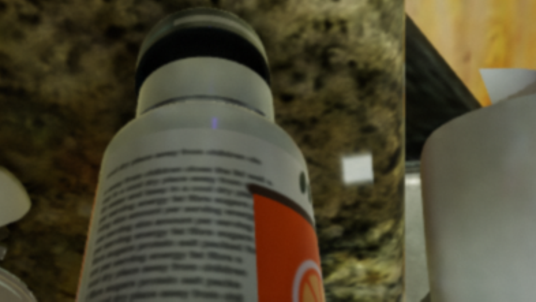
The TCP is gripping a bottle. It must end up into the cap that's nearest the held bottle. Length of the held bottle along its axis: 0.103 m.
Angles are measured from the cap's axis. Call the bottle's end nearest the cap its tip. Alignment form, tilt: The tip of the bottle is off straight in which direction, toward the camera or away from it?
The tip is off straight by 16° toward the camera.
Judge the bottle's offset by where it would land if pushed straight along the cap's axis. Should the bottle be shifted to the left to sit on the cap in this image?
Yes
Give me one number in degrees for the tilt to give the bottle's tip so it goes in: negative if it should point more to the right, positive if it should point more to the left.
+3°
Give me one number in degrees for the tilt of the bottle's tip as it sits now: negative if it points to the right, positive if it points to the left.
-3°
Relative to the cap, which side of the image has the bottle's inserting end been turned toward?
Right
